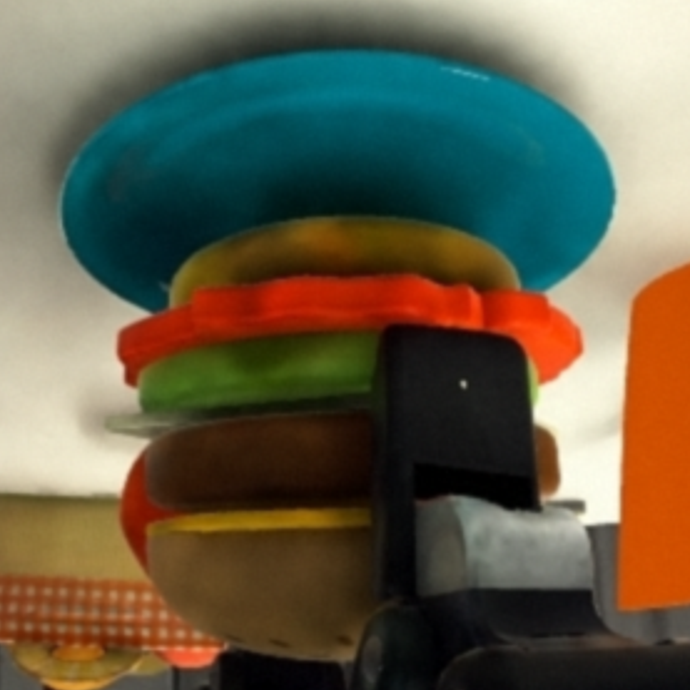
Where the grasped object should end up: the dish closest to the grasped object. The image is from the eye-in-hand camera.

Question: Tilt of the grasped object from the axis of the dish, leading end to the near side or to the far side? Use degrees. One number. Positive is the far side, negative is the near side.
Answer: -4

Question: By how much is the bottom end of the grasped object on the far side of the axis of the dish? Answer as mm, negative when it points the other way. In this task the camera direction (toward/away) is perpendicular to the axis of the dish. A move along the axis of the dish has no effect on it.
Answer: +4.3

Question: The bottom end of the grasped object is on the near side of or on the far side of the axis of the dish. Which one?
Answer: far side
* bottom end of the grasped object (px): [345, 280]
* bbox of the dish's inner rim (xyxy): [90, 81, 589, 336]
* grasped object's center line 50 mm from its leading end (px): [352, 563]
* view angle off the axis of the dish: 62°
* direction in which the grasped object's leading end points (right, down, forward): [-0.02, -0.95, 0.32]
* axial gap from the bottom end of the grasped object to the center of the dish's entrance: 4.8 mm
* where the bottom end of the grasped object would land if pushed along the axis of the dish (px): [344, 256]
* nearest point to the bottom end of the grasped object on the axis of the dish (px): [342, 269]
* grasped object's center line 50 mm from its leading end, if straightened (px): [357, 563]
